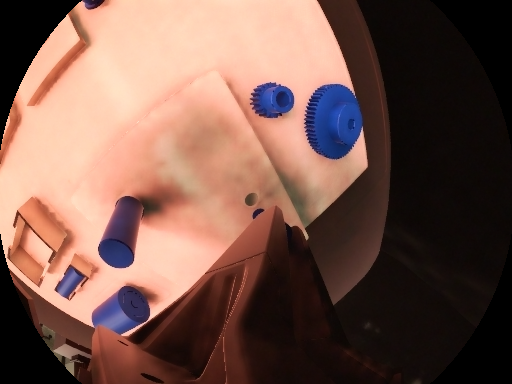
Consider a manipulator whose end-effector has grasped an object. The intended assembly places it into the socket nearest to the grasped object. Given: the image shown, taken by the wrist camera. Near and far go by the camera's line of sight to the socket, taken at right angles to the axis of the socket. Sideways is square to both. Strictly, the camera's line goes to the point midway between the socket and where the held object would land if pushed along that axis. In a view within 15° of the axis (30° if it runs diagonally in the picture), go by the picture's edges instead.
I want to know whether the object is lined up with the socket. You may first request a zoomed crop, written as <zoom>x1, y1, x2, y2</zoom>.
<zoom>210, 160, 310, 260</zoom>
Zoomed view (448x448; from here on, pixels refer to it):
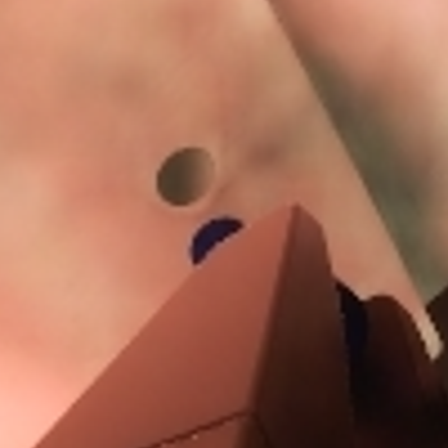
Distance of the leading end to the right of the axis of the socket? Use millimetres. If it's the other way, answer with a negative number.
-2.9
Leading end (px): (220, 246)
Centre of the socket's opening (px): (187, 177)
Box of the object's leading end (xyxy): [189, 215, 250, 276]
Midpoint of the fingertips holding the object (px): (301, 273)
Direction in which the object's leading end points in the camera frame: [-0.29, -0.21, 0.93]
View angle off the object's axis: 27 degrees
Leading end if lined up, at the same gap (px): (234, 227)
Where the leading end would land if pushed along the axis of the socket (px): (175, 194)
